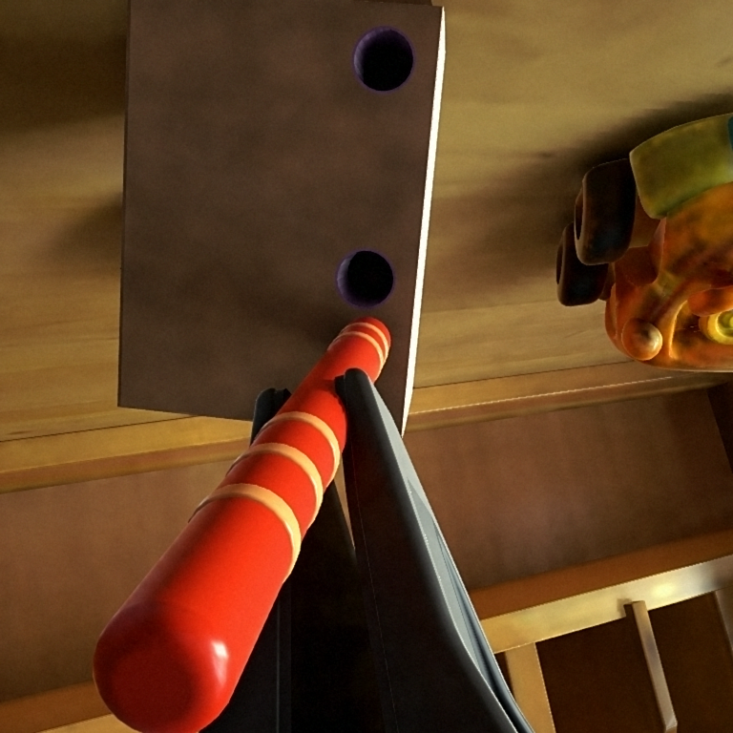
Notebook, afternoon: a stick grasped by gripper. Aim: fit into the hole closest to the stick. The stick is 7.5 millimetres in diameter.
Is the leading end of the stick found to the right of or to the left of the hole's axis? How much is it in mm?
right, 0.6 mm
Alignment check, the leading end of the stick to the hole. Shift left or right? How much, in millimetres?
left, 0.6 mm
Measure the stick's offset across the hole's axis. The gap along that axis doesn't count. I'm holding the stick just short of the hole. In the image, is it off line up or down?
down
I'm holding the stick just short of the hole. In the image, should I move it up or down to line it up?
up
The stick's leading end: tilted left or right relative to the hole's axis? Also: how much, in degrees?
right, 1°
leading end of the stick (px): (367, 338)
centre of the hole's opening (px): (365, 279)
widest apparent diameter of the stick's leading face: 48 px
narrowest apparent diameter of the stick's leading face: 46 px
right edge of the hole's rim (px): (393, 279)
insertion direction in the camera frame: [0.10, -0.18, 0.98]
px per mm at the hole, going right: 6.6
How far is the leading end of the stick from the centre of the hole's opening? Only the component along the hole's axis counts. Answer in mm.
Can't tell exactly from nearly end-on: probably 0 to 10 mm. A side view would help.
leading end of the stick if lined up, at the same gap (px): (363, 280)
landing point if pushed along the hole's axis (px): (368, 336)
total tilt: 3°
